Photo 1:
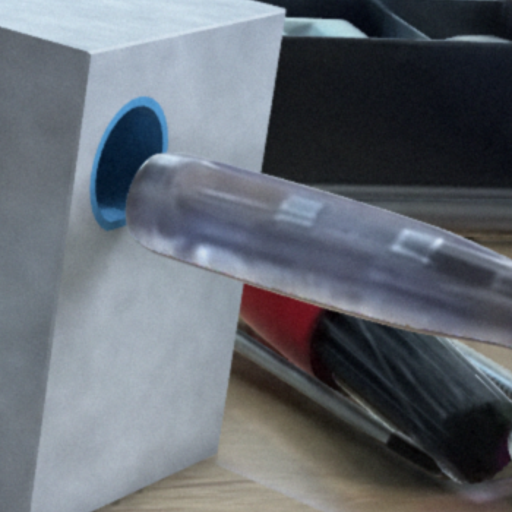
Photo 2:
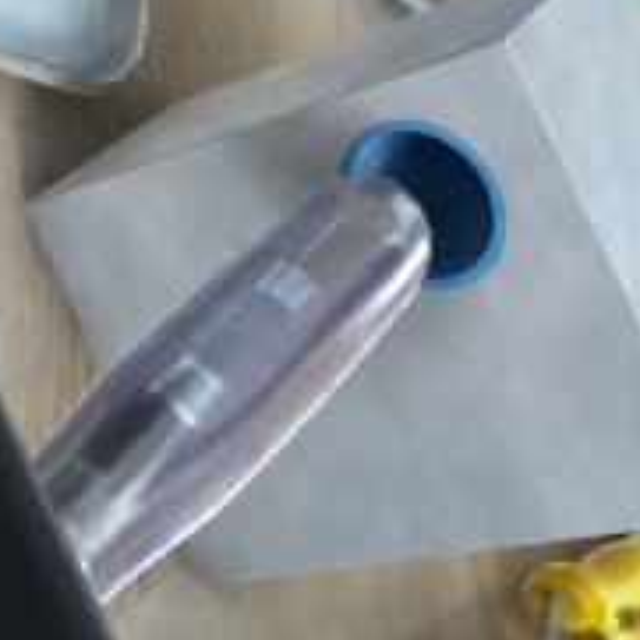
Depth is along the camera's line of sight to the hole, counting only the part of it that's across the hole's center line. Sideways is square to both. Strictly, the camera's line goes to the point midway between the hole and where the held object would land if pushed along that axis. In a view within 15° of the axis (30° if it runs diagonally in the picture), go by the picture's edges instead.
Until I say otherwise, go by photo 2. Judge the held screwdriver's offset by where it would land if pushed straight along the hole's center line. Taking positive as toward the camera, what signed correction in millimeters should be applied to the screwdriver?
+3.9 mm
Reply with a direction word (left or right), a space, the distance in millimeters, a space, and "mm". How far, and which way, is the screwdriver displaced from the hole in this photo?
left 1.7 mm
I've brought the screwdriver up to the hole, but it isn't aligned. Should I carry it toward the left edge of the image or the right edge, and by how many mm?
The right edge, 1.7 mm
